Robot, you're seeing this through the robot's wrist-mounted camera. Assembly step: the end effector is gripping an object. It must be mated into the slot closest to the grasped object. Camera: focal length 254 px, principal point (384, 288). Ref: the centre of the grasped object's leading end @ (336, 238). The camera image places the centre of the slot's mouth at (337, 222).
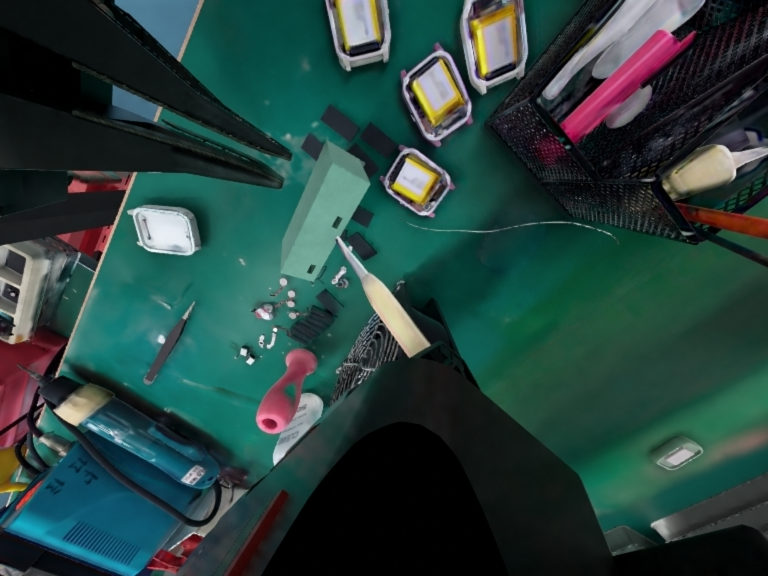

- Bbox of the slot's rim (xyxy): [331, 215, 342, 229]
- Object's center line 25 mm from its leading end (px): (359, 269)
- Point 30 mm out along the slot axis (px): (344, 257)
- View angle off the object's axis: 49°
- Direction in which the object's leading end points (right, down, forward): [-0.54, -0.71, 0.44]
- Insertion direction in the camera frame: [-0.23, -0.70, 0.68]
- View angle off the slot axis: 31°
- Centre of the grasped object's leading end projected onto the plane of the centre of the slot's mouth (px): (335, 233)
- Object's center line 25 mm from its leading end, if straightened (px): (342, 267)

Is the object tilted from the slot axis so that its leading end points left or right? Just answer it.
Left

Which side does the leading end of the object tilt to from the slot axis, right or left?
Left

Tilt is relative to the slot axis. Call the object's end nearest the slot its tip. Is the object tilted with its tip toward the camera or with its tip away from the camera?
It's tilted 12° with its tip toward the camera.

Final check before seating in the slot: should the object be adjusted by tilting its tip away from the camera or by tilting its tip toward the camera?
It should be adjusted by tilting its tip 12° away from the camera.

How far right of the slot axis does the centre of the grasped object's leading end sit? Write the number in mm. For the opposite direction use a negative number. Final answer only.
-1.8

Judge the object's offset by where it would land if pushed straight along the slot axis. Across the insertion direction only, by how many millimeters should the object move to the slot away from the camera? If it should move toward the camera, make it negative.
-6.4 mm

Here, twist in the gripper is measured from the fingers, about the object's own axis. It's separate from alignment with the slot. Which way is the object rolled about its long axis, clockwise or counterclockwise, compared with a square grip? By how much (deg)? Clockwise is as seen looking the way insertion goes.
2° clockwise

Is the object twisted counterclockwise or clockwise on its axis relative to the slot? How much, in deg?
7° clockwise
